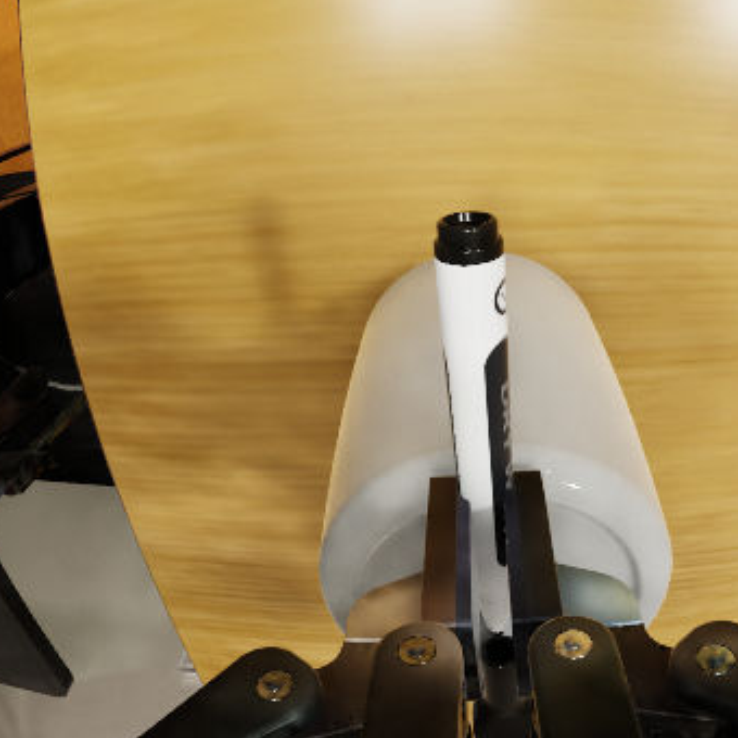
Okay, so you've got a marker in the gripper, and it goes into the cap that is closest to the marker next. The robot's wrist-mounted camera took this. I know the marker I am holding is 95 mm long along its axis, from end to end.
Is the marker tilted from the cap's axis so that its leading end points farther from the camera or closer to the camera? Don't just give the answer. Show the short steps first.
Leading end at (497,636)
50 mm back along its center line: (484,467)
If it were straight, that would be at (480,460)
The difference has a component of 7.1 px closer to the camera
At about 3.25 px/mm, that's 7.1 / 3.25 = 2.2 mm
Its rear end leans asin(2.2 / 50) = 3° that way, so its leading end points farther from the camera
Final answer: farther
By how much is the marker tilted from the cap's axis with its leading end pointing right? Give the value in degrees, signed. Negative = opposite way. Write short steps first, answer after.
Leading end at (497,636)
50 mm back along its center line: (484,467)
If it were straight, that would be at (480,460)
The difference has a component of 2.6 px right
At about 5.61 px/mm, that's 2.6 / 5.61 = 0.5 mm
Its rear end leans asin(0.5 / 50) = 1° that way, so its leading end points left
Final answer: -1
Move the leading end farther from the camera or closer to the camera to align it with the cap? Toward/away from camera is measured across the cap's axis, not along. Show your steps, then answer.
Leading end at (497,636), cap at (500,650)
Gap along the axis ≈ 2.8 mm
Pushed straight in, it lands at (498,644)
Its miss has a component of 6.4 px farther from the camera
Scale that way ≈ 3.33 px/mm
Offset = 6.4 / 3.33 = 1.9 mm
Final answer: closer
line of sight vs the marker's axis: 37°
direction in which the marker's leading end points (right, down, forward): [0.04, 0.90, 0.44]
